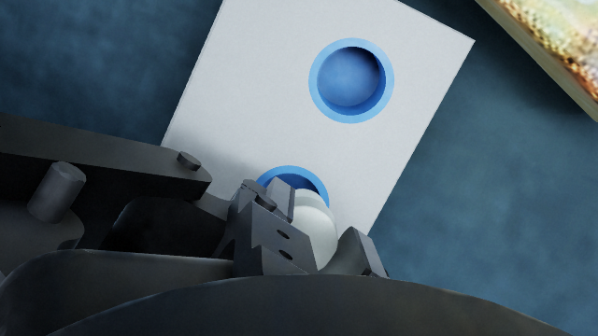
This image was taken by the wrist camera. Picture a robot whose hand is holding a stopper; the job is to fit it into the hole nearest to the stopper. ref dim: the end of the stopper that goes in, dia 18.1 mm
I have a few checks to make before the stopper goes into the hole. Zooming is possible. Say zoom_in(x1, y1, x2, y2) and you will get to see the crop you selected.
zoom_in(210, 110, 380, 280)
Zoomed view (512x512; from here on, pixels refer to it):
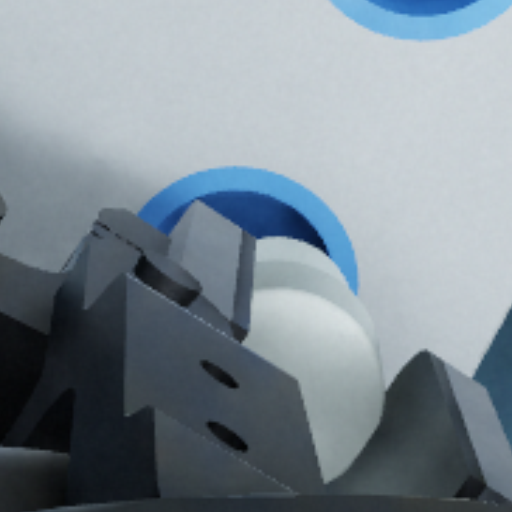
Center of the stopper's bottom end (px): [276, 308]
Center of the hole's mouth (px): [236, 284]
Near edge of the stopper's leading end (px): [280, 234]
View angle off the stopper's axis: 16°
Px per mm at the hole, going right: 8.7
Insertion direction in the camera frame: [0.01, -0.27, 0.96]
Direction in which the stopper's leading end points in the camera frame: [0.01, -0.20, 0.98]
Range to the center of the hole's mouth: 20.9 cm
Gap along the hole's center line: 9 mm
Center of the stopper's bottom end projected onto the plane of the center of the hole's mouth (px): [277, 280]
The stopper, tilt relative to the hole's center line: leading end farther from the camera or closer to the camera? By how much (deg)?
4° farther
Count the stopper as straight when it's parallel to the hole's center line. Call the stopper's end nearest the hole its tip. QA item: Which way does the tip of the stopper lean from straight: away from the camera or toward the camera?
The tip leans 4° away from the camera.
